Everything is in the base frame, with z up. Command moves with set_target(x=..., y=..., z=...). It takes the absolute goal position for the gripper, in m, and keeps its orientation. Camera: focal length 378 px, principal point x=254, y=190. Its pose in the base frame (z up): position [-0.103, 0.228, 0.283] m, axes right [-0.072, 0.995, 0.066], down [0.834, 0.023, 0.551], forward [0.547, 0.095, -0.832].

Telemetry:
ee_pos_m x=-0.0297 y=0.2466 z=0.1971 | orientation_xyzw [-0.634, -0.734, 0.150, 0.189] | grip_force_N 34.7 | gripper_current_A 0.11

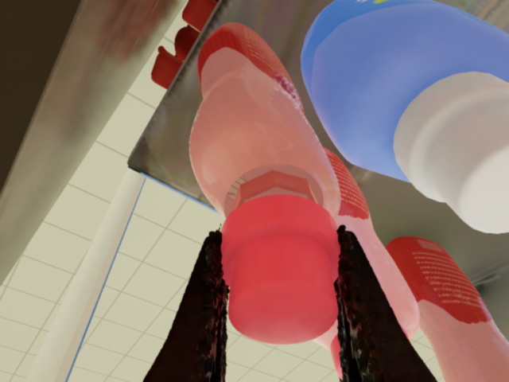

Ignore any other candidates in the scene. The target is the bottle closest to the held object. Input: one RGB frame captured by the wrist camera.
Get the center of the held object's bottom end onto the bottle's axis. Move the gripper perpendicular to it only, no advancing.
set_target(x=-0.0299, y=0.2469, z=0.1971)

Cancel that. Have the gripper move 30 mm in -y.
set_target(x=-0.0297, y=0.2166, z=0.1971)
